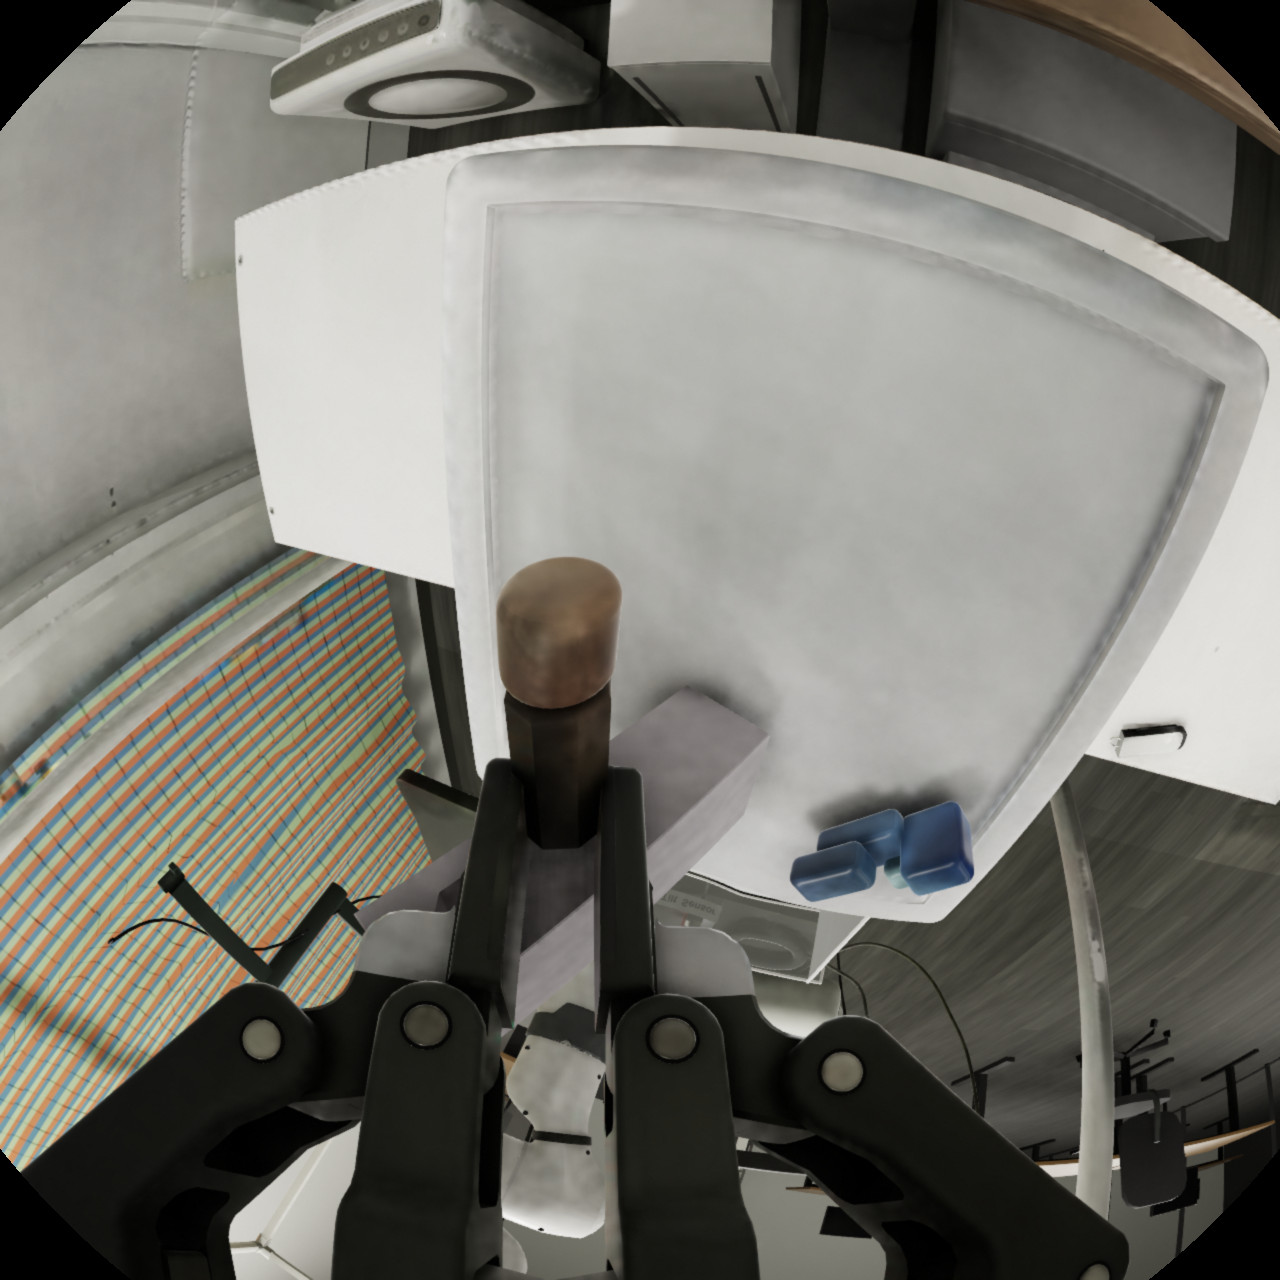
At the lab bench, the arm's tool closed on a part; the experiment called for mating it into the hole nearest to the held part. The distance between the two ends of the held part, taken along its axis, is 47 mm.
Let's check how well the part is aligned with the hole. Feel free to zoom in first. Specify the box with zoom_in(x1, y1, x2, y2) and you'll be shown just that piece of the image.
zoom_in(240, 430, 870, 1060)
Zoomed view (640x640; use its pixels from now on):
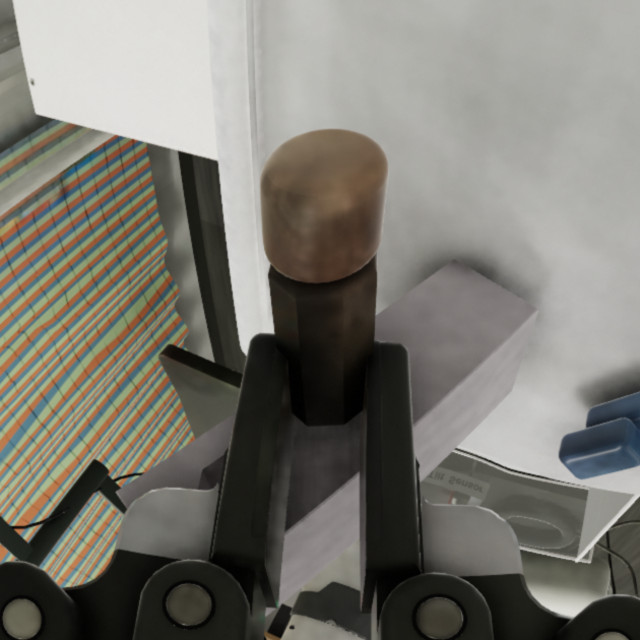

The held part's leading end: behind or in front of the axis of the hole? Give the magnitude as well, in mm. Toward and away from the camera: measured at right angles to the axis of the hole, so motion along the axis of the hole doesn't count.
behind, 8.6 mm

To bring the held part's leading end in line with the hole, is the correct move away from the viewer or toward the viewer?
toward

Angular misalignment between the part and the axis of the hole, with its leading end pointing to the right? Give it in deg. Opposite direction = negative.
1
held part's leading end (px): [328, 397]
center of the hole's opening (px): [241, 486]
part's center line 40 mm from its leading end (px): [318, 202]
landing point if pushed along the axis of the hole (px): [330, 432]
